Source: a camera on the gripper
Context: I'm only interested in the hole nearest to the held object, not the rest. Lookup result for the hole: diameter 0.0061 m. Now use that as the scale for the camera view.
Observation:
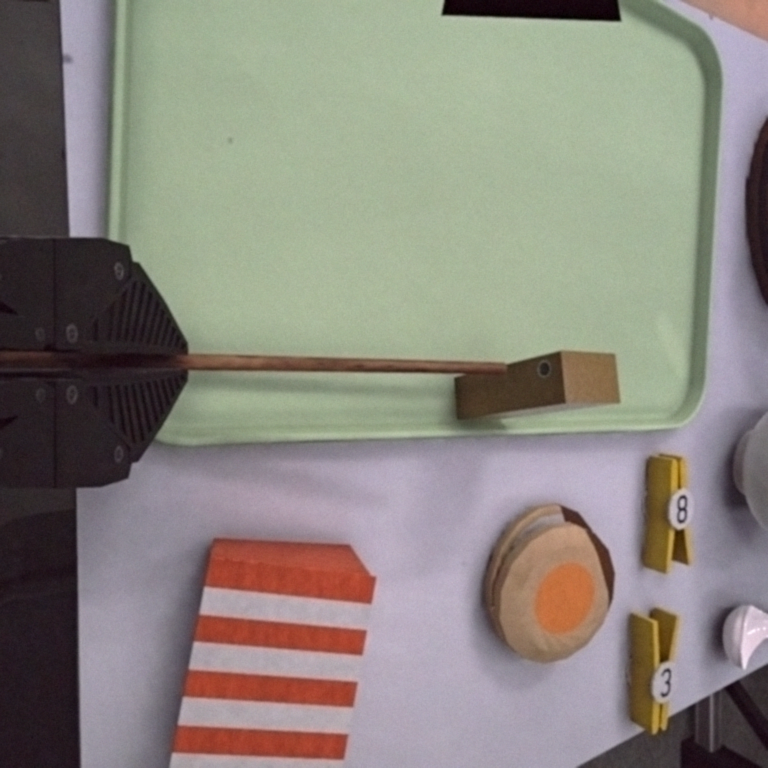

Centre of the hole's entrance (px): (544, 368)
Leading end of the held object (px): (504, 368)
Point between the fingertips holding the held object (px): (148, 361)
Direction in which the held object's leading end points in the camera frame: [0.95, 0.01, 0.30]
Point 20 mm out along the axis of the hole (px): (508, 367)
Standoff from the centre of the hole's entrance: 15 mm
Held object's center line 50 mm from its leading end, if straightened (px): (405, 364)
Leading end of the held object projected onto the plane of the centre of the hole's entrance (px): (530, 369)

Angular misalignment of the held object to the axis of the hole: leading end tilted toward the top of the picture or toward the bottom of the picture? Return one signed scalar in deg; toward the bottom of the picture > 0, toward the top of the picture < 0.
-1

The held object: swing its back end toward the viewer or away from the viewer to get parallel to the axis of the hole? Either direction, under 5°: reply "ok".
Toward

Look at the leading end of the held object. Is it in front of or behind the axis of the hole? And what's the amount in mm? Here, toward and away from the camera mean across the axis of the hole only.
Behind, 8 mm
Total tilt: 13°
